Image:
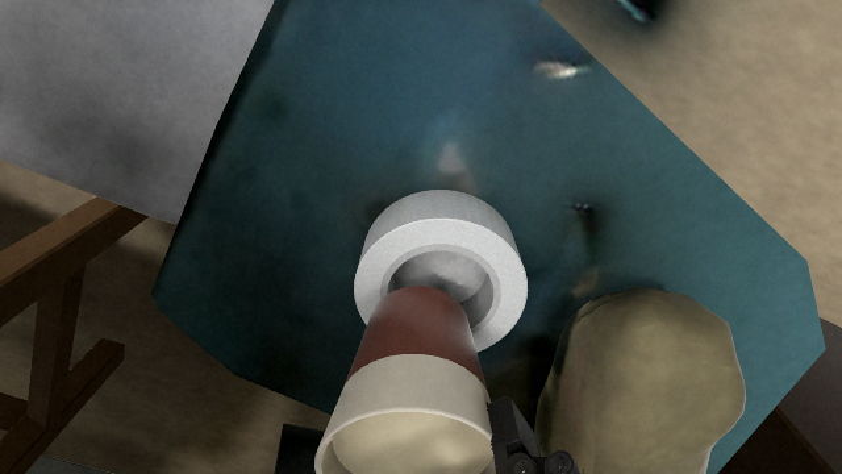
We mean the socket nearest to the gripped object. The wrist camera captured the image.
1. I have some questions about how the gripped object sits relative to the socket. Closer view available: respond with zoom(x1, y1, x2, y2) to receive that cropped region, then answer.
zoom(250, 154, 570, 474)
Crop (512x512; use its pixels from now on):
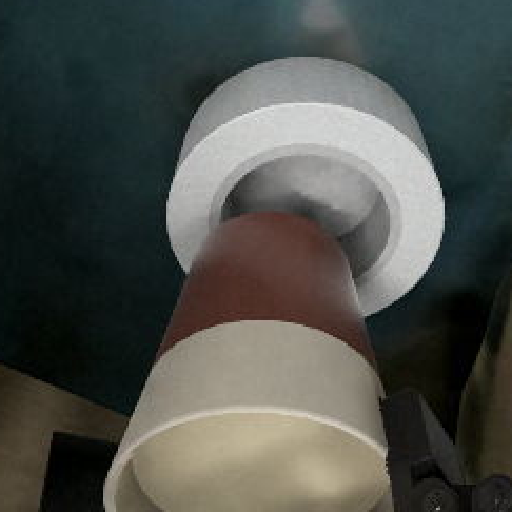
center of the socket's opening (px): [304, 227]
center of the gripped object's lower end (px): [270, 269]
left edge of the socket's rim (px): [219, 226]
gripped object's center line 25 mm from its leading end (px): [268, 331]
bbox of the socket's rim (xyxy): [220, 154, 390, 292]
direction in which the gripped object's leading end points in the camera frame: [0.03, -0.47, 0.88]
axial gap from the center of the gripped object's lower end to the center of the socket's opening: 9.6 mm
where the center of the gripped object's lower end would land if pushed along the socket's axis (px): [271, 248]

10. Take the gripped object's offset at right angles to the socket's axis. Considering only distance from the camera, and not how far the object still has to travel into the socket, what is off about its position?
It is too far from the camera

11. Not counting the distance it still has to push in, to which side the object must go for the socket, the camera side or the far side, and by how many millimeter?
To the camera side, 8.2 mm.

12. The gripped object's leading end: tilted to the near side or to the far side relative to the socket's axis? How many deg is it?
1 degree to the far side

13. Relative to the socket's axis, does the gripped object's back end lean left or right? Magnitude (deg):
0 degrees
